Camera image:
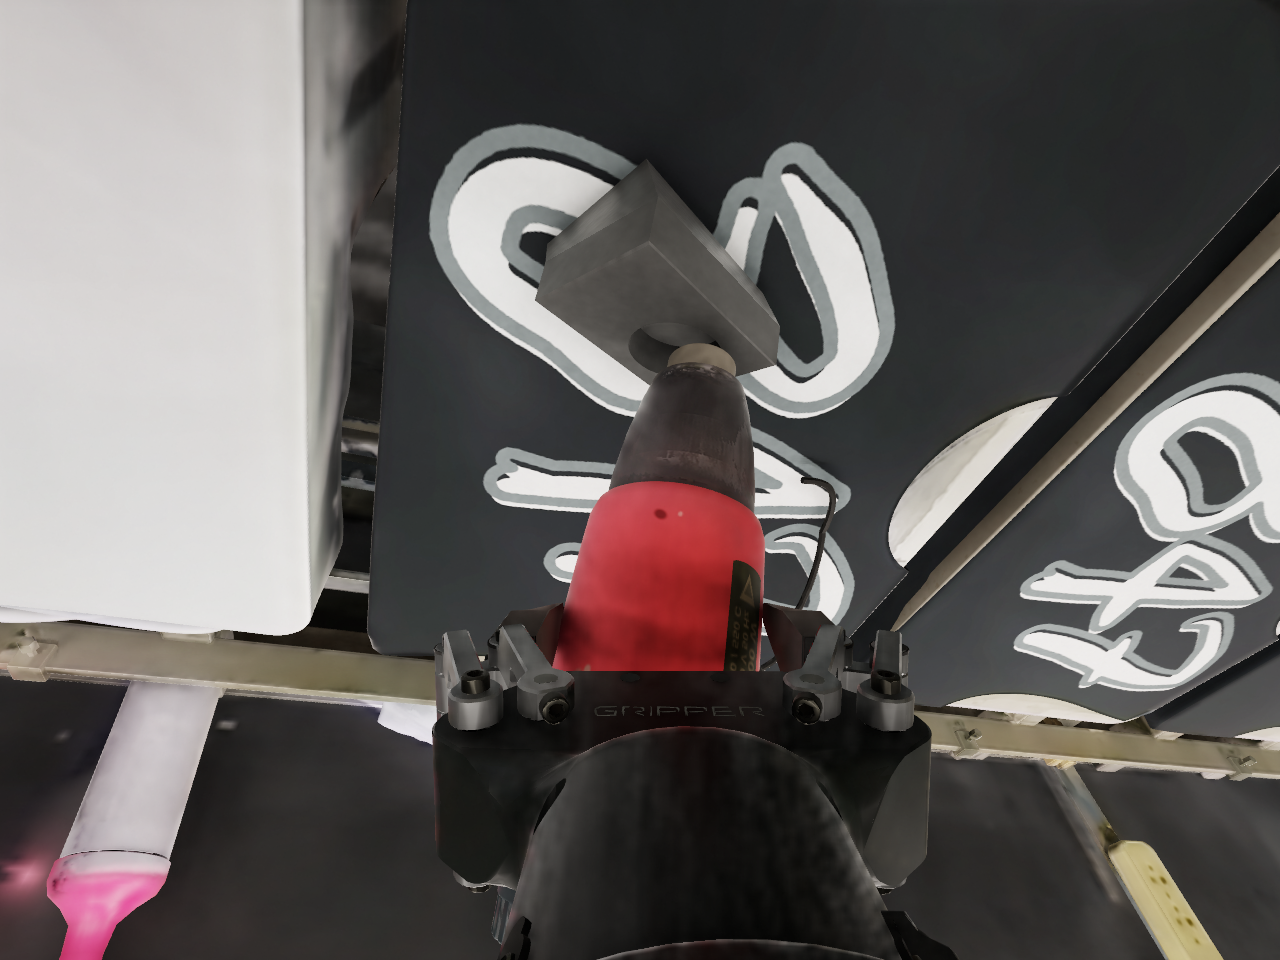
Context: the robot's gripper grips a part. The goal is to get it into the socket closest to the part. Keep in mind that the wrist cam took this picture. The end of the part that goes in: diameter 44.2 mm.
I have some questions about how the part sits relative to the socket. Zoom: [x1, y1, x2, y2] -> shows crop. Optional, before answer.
[520, 260, 1000, 740]
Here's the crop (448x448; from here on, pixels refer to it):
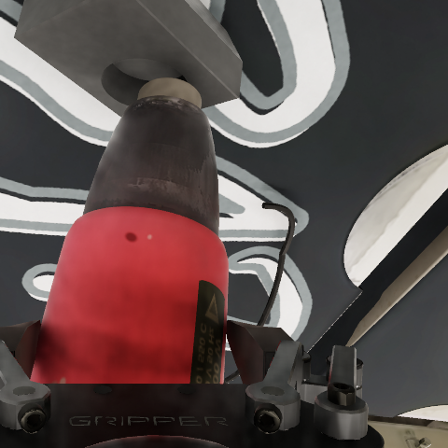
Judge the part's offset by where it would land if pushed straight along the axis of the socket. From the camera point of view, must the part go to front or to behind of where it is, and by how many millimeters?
To behind, 7.8 mm
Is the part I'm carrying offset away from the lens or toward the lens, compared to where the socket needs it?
It's offset toward the lens.
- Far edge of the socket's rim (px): (141, 109)
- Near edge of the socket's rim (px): (147, 59)
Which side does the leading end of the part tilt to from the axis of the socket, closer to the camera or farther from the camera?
Farther
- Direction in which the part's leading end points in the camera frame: [0.17, -0.87, 0.47]
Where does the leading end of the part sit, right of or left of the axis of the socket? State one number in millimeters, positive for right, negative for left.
13.8
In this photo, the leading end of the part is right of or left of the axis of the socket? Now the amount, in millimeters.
13.8 mm right
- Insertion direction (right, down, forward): [0.17, -0.92, 0.37]
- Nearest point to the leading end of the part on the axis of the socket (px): (141, 102)
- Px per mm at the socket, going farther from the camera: 1.1
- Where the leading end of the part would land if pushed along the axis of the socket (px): (172, 81)
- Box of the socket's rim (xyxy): [100, 58, 188, 110]
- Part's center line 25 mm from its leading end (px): (163, 138)
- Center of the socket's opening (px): (144, 86)
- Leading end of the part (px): (169, 98)
